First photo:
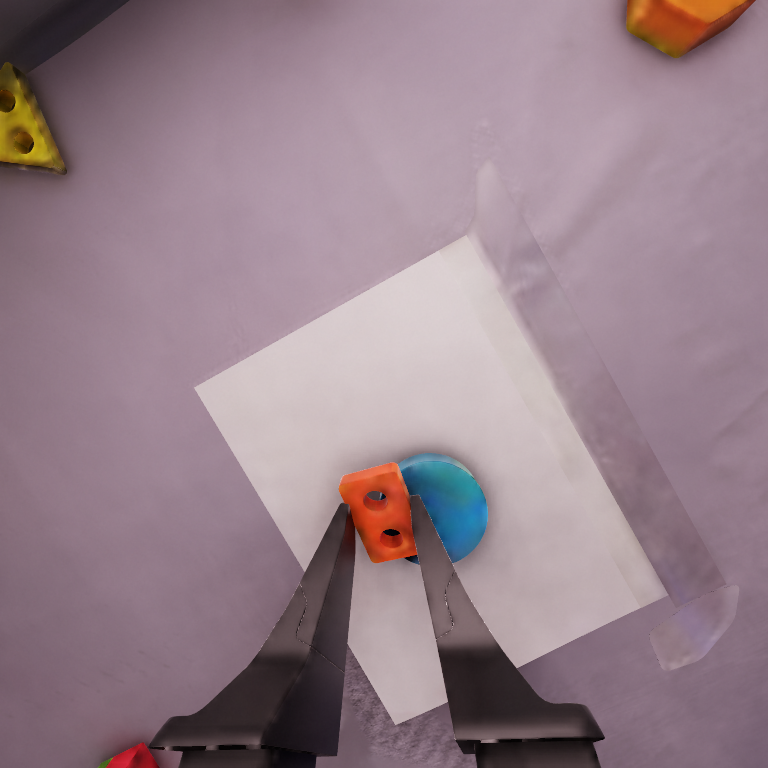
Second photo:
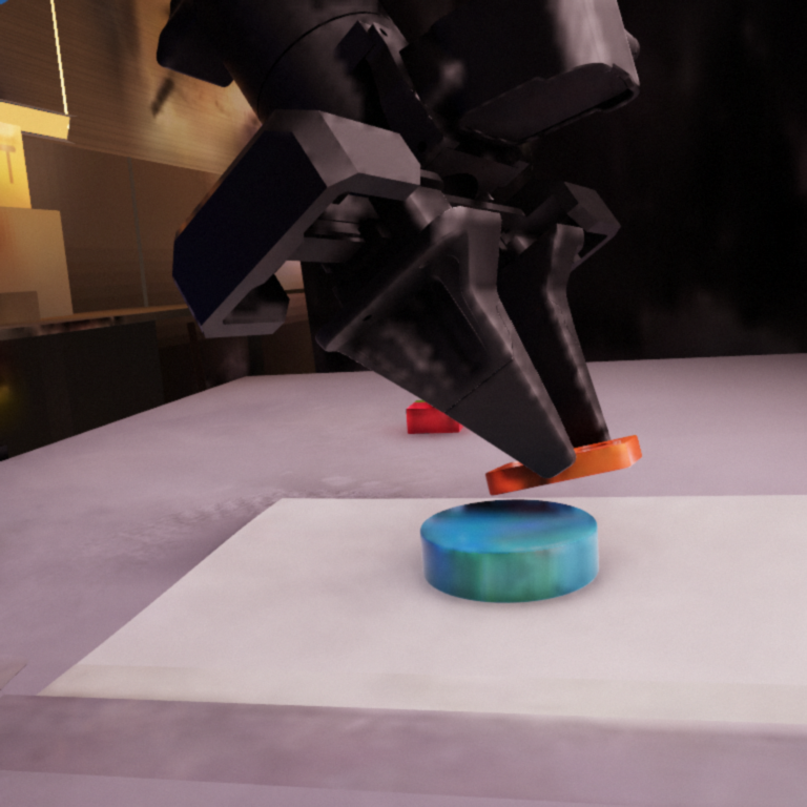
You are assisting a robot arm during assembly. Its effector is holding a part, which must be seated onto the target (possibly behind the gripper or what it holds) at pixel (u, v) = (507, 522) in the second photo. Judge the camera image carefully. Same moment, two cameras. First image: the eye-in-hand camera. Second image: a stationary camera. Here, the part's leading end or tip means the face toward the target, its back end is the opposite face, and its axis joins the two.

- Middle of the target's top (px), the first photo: [433, 515]

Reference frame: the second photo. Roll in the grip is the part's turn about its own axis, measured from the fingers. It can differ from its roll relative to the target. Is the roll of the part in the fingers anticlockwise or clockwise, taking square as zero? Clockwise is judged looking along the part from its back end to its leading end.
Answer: Anticlockwise
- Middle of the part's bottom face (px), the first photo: [384, 508]
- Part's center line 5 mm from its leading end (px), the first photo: [383, 517]
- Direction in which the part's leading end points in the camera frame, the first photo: [0.06, -0.32, 0.94]
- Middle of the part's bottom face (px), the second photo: [566, 476]

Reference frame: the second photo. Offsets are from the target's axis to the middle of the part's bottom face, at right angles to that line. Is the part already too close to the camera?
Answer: No

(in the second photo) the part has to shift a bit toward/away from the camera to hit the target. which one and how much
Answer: toward, 15 mm
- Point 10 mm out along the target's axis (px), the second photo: [505, 490]
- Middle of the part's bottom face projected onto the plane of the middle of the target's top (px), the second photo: [568, 506]
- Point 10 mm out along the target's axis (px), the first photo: [435, 526]

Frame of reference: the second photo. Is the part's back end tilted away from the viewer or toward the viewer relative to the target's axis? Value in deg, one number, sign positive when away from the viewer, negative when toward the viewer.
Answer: +9
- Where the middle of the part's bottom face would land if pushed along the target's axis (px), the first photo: [385, 499]

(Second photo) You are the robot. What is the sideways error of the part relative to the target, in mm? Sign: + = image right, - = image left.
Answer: +18 mm

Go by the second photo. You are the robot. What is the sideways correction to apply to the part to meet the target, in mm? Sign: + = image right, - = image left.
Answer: -18 mm
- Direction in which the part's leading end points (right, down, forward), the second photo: [0.24, 0.97, -0.04]

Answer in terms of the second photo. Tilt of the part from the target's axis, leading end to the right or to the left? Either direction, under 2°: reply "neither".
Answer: Right
